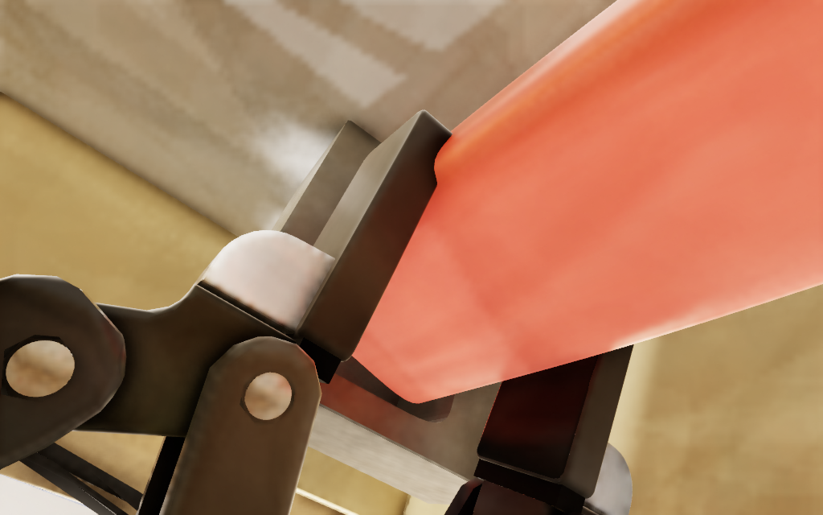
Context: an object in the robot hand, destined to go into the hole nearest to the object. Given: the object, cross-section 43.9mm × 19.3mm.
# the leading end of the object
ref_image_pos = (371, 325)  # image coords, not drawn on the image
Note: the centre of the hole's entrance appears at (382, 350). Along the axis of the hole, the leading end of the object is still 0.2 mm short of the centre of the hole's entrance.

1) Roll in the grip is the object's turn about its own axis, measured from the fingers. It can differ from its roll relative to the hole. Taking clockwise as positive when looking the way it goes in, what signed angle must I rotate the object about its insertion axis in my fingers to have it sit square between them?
-12°
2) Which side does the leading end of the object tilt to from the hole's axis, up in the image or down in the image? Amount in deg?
0°
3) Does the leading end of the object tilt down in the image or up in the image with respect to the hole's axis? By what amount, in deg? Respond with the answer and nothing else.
0°
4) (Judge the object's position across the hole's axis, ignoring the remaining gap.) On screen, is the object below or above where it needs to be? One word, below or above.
above
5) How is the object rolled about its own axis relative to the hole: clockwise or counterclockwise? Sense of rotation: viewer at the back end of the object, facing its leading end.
Clockwise
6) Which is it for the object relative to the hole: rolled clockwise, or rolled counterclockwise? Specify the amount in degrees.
Clockwise, 12°
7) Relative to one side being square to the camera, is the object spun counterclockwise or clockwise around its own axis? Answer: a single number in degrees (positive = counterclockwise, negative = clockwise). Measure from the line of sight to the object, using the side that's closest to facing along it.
23
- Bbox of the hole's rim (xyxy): [292, 277, 459, 422]
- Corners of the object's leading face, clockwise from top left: (326, 239), (449, 353), (417, 414), (278, 292)
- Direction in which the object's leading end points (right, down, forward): [-0.54, 0.37, 0.76]
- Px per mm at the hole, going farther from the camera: 3.5
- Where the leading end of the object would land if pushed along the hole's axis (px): (370, 325)
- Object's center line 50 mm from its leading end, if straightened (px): (513, 247)
